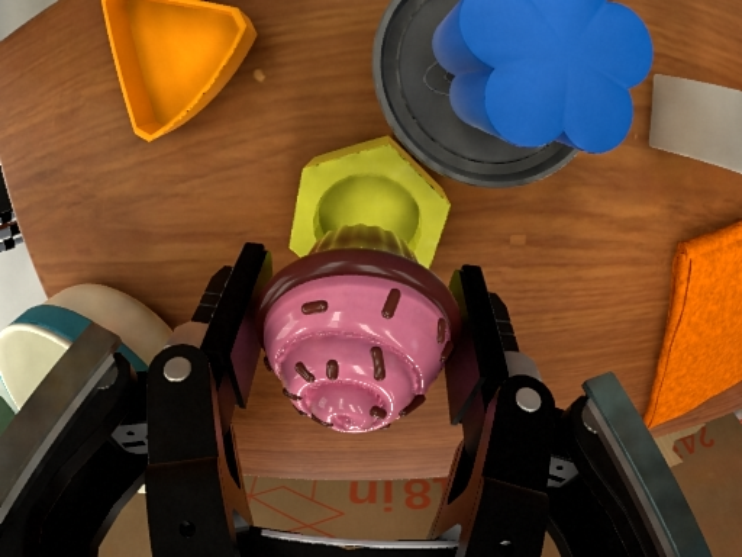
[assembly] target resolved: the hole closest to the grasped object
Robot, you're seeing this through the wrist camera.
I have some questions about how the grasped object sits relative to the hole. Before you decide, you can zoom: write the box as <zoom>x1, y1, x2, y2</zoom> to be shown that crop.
<zoom>130, 107, 580, 557</zoom>
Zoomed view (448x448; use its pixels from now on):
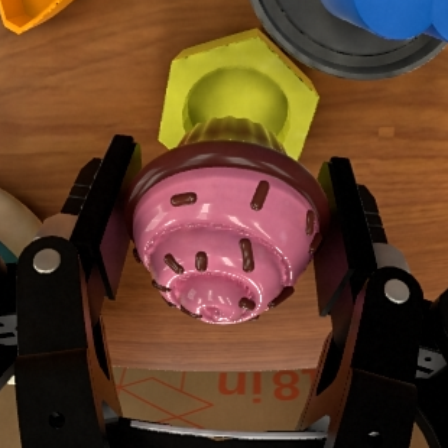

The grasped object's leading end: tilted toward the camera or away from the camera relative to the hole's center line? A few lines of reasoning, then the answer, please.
If it were straight, the grasped object would be seen about 27° from end-on
It's seen about 40° from end-on
Its tail end leans 40 - 27 = 13° away from the camera, so its leading end points toward the camera
Answer: toward

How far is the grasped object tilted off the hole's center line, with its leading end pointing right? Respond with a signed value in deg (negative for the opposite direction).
-2

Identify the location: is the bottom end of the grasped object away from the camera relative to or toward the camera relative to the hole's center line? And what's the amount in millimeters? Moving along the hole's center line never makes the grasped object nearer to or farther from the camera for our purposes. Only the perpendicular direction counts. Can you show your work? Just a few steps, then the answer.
Leading end at (230,160), hole at (236,119)
Gap along the axis ≈ 29.8 mm
Pushed straight in, it lands at (235,124)
Its miss has a component of 5.6 px away from the camera
Scale that way ≈ 2.52 px/mm
Offset = 5.6 / 2.52 = 2.2 mm
Answer: away, 2.2 mm

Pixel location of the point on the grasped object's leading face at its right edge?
(285,166)

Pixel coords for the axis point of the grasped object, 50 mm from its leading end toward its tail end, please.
(220,312)

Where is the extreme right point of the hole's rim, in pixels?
(290,126)

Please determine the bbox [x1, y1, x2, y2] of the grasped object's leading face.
[176, 114, 285, 199]

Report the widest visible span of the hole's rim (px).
108 px

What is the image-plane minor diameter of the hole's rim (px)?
101 px

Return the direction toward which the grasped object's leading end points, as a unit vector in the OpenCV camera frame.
[0.03, -0.66, 0.75]

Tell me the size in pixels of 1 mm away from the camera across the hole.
2.5
